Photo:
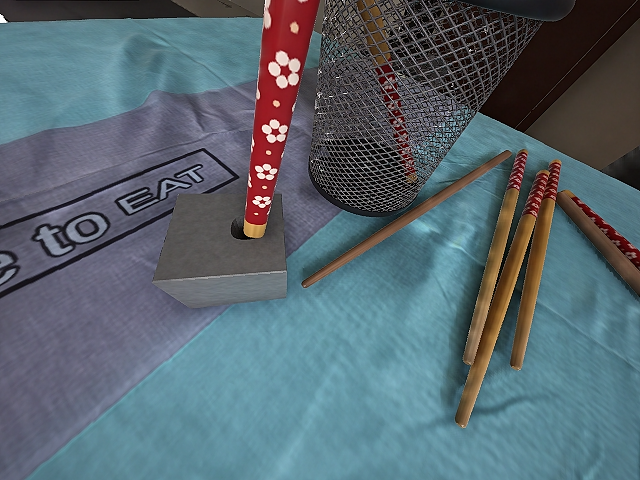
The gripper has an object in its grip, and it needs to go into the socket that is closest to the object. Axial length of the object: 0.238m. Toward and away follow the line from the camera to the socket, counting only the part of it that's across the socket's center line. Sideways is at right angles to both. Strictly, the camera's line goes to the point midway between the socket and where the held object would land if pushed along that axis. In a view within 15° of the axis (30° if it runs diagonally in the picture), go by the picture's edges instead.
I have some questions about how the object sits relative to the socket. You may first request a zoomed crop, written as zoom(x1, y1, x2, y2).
zoom(190, 180, 290, 280)
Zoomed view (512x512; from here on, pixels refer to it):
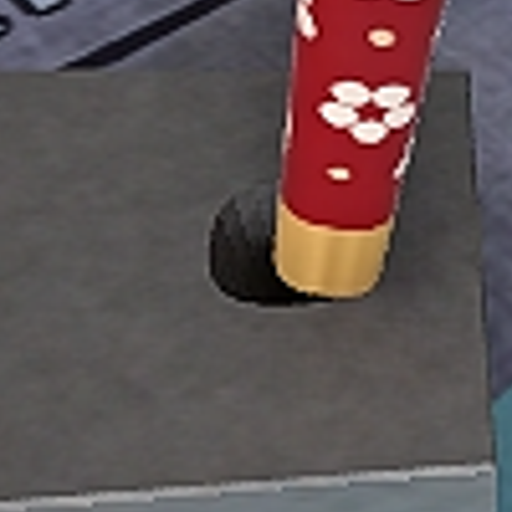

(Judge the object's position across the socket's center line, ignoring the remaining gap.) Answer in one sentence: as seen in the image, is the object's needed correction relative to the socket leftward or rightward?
Its needed correction is leftward.

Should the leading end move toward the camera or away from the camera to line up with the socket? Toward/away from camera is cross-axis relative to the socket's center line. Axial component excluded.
away

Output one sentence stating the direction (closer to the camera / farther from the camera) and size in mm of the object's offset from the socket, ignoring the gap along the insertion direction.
The object is 3 mm closer to the camera.

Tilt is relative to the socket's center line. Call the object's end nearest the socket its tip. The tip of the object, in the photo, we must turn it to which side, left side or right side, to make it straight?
right

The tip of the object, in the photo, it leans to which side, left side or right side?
left

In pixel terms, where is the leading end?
(328, 261)

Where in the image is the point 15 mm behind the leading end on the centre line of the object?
(350, 126)

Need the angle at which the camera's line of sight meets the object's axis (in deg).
35.1°

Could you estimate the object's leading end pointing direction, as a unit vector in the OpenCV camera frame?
[-0.35, 0.53, 0.77]

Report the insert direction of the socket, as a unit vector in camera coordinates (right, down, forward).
[-0.15, 0.54, 0.83]

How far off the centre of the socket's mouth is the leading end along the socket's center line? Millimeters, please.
1 mm

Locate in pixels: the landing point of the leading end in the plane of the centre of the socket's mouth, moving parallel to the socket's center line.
(330, 271)

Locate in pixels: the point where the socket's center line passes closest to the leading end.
(287, 230)
